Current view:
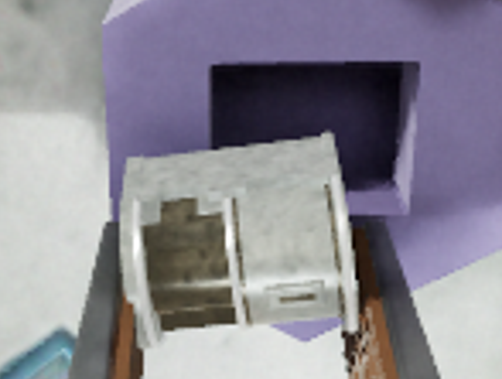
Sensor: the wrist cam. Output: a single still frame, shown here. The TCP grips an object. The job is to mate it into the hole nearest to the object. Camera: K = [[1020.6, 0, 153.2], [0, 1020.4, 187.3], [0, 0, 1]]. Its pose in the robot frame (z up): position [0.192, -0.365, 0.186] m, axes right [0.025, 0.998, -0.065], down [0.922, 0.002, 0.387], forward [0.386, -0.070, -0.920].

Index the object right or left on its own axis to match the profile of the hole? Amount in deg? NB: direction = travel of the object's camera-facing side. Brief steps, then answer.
Across its leading end, its midline runs from (140, 221) to (337, 198)
Matched to the hole, that would run from (138, 210) to (337, 210)
So it's rolled about 8° left
Answer: Right, 8°

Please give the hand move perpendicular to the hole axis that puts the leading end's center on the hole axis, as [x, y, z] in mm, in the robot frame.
[-11.6, 13.5, 0.0]

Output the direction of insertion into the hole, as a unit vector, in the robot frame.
[0.00, 0.00, -1.00]

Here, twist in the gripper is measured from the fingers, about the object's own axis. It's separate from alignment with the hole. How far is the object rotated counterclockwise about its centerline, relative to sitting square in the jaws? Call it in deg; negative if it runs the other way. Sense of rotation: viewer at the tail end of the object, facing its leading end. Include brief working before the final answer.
Across its leading end, its midline runs from (140, 221) to (337, 198)
Square in the fingers, that would run from (138, 210) to (337, 210)
So it's rolled about 8° counterclockwise
Answer: 8

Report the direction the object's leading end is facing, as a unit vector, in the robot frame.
[-0.16, -0.02, -0.99]

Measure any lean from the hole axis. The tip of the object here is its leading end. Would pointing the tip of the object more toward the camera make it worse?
Yes

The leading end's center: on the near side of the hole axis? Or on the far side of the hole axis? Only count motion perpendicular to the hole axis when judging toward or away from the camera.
Far side
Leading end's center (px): (237, 210)
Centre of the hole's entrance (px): (311, 140)
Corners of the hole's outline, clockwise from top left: (208, 62), (420, 61), (408, 214), (209, 214)
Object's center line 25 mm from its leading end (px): (241, 293)
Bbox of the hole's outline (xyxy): [208, 61, 420, 214]
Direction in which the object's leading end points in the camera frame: [0.05, -0.53, 0.85]
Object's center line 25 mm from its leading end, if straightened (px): (239, 273)
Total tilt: 9°
